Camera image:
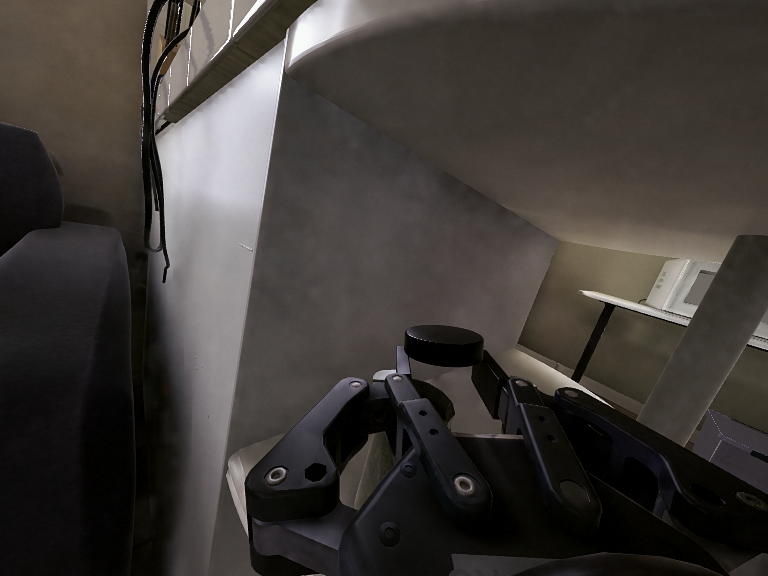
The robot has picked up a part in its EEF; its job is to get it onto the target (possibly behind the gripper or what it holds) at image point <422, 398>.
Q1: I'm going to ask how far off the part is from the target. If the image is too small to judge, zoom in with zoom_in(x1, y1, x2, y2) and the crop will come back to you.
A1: zoom_in(360, 320, 510, 470)
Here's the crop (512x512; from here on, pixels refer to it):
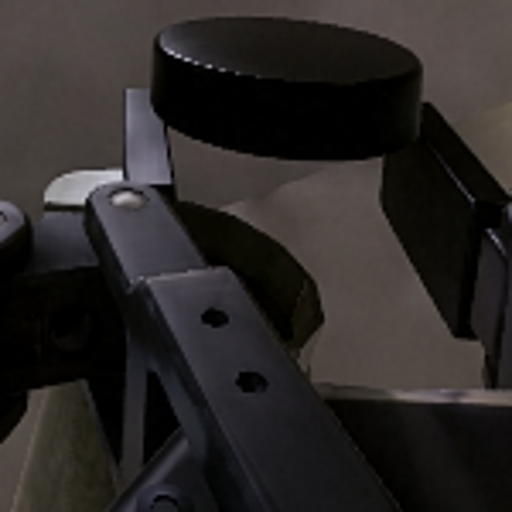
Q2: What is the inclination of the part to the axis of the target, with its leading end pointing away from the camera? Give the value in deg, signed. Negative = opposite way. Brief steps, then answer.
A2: If it were straight, the part would be seen about 68° from end-on
It's seen about 72° from end-on
Its back end leans 72 - 68 = 4° farther from the camera, so its leading end points closer to the camera
So: -4
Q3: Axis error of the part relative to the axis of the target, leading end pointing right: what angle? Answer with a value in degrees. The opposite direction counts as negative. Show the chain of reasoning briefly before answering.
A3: Leading end at (280,112)
10 mm back along its center line: (283,56)
If it were straight, that would be at (297,60)
The difference has a component of 14.9 px left
At about 6.05 px/mm, that's 14.9 / 6.05 = 2.5 mm
Its back end leans asin(2.5 / 10) = 14° that way, so its leading end points right
So: 14
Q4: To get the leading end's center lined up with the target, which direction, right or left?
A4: Left
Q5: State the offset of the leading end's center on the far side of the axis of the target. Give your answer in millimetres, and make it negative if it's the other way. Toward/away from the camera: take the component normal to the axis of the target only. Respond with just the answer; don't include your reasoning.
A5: 9.6
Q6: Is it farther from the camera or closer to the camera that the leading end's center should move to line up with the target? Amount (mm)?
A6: 9.6 mm closer
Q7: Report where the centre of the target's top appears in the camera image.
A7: (211,268)
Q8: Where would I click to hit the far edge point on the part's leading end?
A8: (293,77)
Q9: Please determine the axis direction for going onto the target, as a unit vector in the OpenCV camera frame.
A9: [-0.25, 0.94, 0.22]
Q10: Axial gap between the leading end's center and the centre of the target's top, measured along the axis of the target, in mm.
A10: 27.1 mm
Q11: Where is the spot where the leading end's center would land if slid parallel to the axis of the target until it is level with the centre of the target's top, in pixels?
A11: (235,246)
